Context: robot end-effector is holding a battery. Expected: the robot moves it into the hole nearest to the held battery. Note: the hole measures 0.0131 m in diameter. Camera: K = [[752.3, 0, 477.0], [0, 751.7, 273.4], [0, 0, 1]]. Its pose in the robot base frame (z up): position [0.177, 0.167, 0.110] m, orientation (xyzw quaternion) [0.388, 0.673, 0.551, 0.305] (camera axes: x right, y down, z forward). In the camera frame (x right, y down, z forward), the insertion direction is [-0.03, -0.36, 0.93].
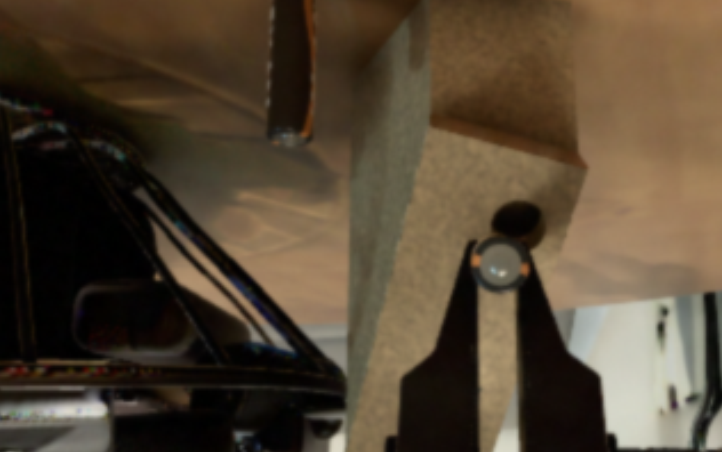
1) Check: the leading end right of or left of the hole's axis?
left

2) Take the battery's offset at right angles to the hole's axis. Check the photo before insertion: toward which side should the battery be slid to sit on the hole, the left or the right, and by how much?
The right, 7 mm
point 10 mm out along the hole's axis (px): [521, 241]
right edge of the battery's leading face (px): [514, 251]
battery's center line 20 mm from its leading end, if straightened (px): [497, 287]
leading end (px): [492, 255]

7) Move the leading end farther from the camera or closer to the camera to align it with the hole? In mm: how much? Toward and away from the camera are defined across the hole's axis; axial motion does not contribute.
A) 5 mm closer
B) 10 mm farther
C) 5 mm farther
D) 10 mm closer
A

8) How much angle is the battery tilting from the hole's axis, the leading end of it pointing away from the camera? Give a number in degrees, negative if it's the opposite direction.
+17

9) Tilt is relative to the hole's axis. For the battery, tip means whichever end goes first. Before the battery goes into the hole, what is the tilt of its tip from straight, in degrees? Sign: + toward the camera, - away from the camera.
-17°
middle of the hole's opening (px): [518, 227]

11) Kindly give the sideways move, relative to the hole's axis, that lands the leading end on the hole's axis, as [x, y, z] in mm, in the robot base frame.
[-5.8, 3.7, -4.9]
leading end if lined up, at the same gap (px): [519, 231]

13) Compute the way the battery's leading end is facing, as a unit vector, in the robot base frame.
[0.83, 0.49, -0.27]
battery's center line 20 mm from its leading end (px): [495, 259]

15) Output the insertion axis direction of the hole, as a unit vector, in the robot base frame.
[0.73, 0.41, -0.55]
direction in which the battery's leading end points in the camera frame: [-0.01, -0.06, 1.00]
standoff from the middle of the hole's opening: 3 mm
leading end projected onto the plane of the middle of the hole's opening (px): [492, 251]
